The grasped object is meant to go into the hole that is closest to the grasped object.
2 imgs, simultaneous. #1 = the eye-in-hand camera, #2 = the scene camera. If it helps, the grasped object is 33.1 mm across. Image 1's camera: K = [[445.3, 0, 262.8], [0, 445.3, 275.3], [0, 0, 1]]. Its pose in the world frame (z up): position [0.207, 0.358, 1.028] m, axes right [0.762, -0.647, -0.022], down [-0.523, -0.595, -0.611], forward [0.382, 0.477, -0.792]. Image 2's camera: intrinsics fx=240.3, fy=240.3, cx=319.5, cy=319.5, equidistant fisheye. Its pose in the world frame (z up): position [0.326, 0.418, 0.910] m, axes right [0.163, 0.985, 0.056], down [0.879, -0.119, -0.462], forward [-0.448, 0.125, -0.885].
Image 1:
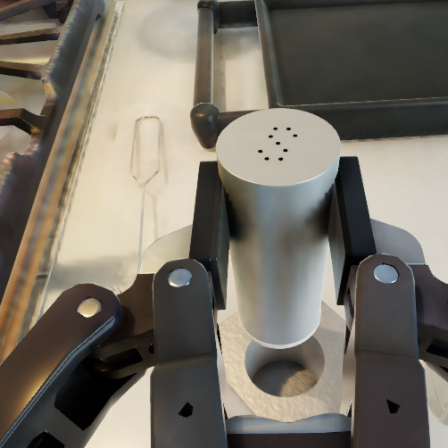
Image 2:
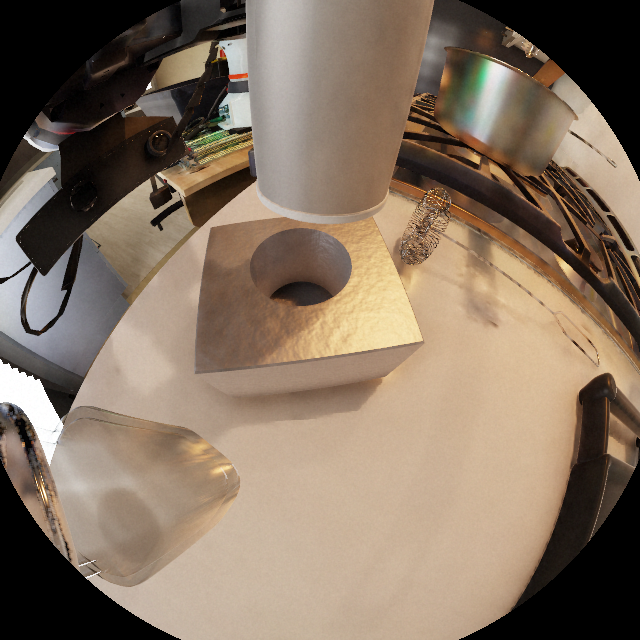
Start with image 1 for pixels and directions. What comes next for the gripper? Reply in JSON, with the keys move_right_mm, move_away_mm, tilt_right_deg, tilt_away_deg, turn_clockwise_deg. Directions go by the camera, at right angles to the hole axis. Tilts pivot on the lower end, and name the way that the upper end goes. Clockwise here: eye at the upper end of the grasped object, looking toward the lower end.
{"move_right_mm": 2.7, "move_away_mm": -4.9, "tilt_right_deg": 1, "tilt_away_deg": 0, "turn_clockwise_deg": 0}
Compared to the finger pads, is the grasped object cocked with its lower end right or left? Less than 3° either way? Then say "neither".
neither
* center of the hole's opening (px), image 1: [284, 359]
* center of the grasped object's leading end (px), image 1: [279, 312]
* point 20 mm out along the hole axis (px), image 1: [285, 336]
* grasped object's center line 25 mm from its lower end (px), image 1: [279, 274]
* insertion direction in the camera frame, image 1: [0.02, 0.61, 0.79]
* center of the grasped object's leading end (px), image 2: [322, 185]
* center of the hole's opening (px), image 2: [300, 261]
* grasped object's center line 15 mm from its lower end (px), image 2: [326, 130]
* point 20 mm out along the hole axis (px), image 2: [300, 215]
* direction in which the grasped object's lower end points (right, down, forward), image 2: [-0.05, 0.47, 0.88]
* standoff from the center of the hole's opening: 30.8 mm
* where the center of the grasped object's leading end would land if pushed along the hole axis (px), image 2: [316, 263]
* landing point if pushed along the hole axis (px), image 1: [278, 349]
